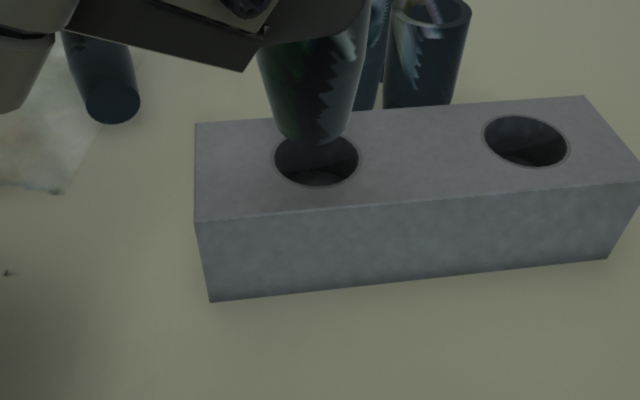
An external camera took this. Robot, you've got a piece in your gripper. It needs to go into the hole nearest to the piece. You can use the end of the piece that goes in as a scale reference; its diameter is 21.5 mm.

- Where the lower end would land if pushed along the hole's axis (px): (311, 153)
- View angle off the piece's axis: 35°
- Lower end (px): (311, 113)

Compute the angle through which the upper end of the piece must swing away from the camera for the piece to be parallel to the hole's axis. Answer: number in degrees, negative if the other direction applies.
19

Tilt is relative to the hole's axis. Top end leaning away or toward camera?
toward
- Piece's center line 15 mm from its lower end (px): (311, 74)

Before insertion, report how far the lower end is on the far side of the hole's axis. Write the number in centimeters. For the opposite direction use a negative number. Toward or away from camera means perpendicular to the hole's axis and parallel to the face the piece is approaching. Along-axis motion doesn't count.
0.13

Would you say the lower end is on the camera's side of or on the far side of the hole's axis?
Far side
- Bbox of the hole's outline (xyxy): [273, 130, 358, 186]
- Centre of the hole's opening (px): (316, 157)
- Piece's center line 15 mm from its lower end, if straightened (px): (312, 60)
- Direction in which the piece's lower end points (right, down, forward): [0.00, 0.45, 0.90]
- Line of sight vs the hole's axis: 50°
